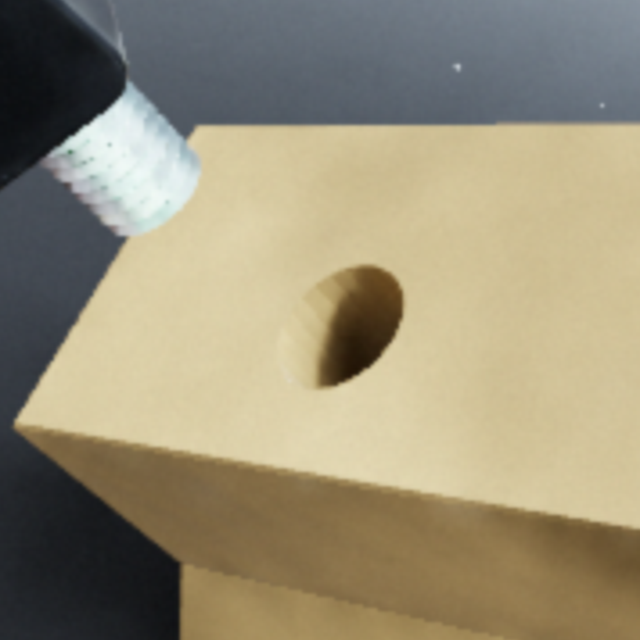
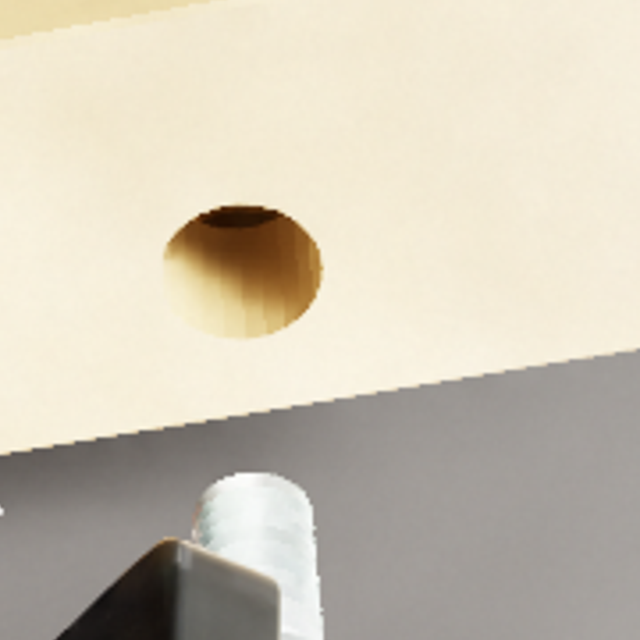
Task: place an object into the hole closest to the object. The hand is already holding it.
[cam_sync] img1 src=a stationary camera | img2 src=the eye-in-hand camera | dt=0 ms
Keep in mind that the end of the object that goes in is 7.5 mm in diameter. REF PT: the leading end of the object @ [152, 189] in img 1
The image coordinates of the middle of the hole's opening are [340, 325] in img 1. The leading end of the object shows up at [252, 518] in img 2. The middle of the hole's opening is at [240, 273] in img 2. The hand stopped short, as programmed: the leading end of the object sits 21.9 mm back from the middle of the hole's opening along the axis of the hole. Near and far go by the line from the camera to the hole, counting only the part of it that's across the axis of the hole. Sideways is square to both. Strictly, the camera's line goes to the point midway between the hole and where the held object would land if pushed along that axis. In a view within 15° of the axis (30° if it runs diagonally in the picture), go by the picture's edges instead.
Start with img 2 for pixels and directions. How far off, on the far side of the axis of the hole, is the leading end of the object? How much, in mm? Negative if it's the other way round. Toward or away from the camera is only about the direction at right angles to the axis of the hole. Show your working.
Img 2: leading end at [252, 518], hole at [240, 273]
Img 1: leading end at [152, 189], hole at [340, 325]
Let g be the gap along the axis, d the offset away from img 2's camera, and s the offset to the right in img 2
s ≈ -0.1 mm
In img 2 it looks 15.4 mm out along the axis: 0.57 g + 0.82 d = 15.4
In img 1 it looks 15.3 mm out along the axis: 0.74 g - 0.26 d - 0.62 s = 15.3
Solving: g = 21.9 mm, d = 3.6 mm
So: 3.6

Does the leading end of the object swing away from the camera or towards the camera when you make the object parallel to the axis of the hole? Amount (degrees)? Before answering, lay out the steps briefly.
If it were straight, the object would be seen about 40° from end-on
It's seen about 42° from end-on
Its back end leans 42 - 40 = 2° away from the camera, so its leading end points towards the camera
So: away, 2 degrees
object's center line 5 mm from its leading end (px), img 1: [108, 145]
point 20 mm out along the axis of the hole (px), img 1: [198, 167]
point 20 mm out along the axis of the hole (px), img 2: [250, 456]
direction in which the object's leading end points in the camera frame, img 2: [-0.03, -0.68, 0.74]
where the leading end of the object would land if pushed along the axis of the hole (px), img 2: [242, 314]
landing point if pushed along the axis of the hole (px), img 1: [316, 363]

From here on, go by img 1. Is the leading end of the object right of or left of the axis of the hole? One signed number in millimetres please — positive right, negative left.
-3.3

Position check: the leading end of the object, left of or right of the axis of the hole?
left
